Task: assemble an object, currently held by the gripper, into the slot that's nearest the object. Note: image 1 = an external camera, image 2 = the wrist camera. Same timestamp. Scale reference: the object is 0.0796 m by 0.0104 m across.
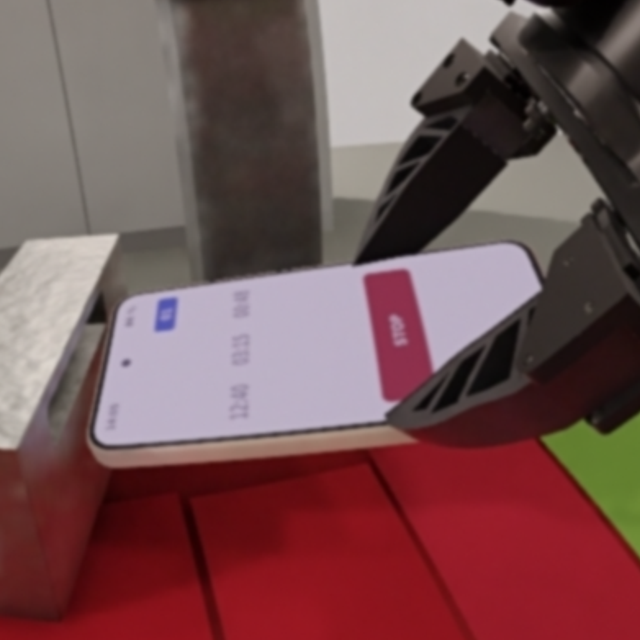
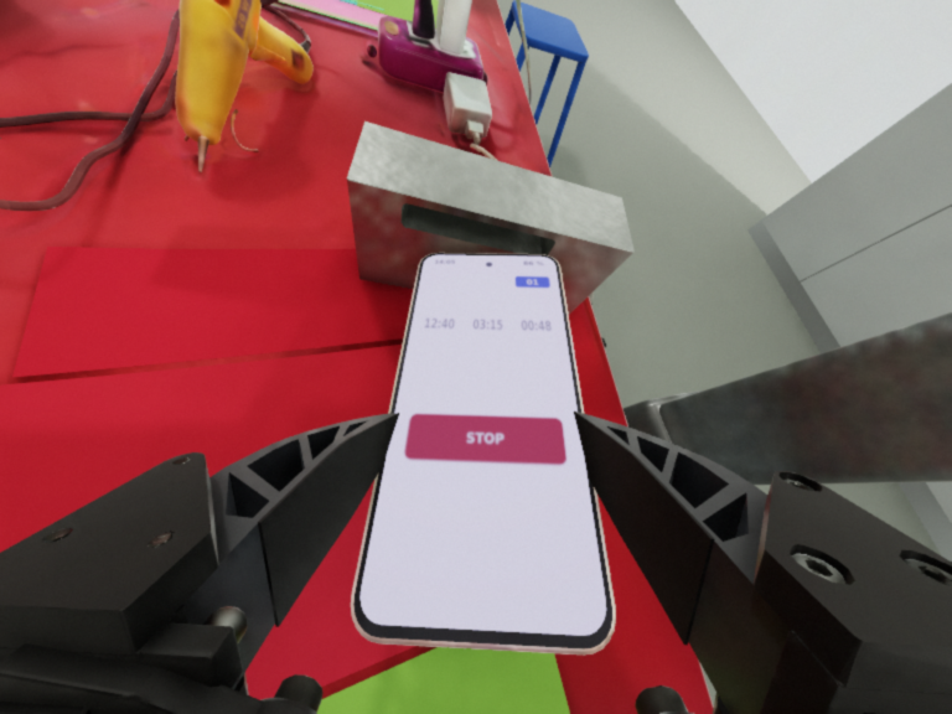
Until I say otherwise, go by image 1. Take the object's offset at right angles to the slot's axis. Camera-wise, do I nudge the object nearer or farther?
nearer
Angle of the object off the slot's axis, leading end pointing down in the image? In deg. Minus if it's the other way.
5
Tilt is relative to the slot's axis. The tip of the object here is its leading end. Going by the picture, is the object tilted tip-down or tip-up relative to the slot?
tip-down
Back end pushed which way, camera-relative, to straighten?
Away from the camera.
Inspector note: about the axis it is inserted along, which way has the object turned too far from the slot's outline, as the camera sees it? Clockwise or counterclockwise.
counterclockwise
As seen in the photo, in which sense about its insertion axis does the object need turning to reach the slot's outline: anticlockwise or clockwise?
clockwise
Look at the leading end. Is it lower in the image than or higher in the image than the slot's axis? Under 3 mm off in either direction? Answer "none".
lower
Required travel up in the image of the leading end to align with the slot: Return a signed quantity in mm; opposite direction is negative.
6.2
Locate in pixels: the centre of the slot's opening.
(81, 358)
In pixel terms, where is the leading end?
(102, 375)
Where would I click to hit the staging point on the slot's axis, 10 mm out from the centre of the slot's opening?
(109, 358)
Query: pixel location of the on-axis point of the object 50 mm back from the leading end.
(235, 360)
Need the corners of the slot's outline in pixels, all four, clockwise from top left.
(102, 287), (107, 321), (54, 450), (46, 409)
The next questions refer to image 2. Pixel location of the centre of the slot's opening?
(480, 233)
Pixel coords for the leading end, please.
(489, 258)
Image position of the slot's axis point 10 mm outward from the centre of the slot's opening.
(479, 247)
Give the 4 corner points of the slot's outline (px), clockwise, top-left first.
(402, 202), (557, 240), (544, 259), (400, 226)
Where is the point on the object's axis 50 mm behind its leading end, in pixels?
(487, 326)
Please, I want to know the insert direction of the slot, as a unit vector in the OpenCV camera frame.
[0.04, -0.91, 0.41]
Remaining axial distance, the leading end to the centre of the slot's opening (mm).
4.1 mm
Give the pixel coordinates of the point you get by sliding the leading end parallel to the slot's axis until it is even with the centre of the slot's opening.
(489, 253)
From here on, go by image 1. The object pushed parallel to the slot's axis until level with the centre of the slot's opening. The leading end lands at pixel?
(92, 375)
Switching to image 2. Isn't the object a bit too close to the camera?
No
